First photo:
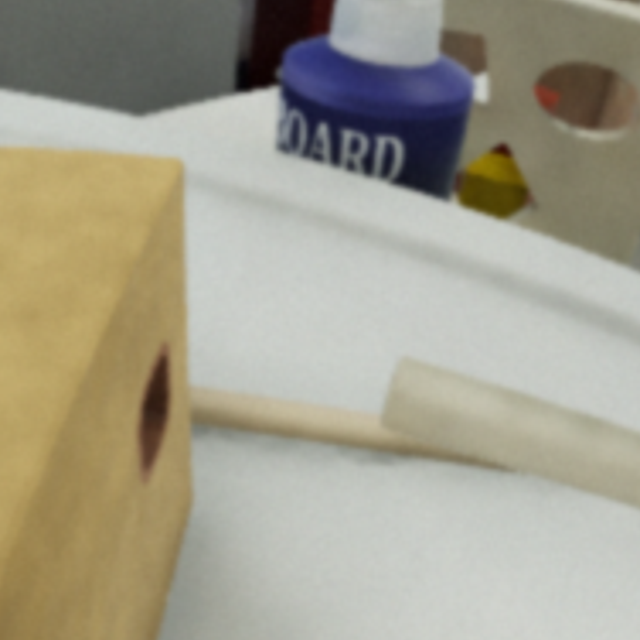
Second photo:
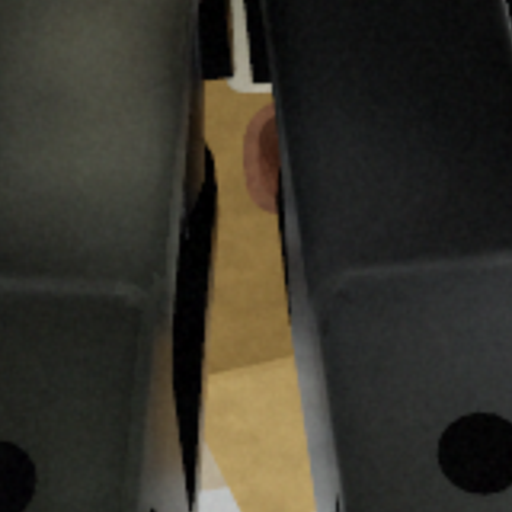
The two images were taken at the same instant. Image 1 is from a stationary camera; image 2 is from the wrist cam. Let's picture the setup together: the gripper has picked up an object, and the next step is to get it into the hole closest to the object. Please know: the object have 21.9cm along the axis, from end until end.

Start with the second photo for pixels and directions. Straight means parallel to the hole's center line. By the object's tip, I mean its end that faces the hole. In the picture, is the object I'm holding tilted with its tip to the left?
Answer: Yes
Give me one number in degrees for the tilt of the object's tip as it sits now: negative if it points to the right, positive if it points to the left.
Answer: +11°
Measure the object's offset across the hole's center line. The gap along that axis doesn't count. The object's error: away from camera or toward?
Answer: Toward the camera.
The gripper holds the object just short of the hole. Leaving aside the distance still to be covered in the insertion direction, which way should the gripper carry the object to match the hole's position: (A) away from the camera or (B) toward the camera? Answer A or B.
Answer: A
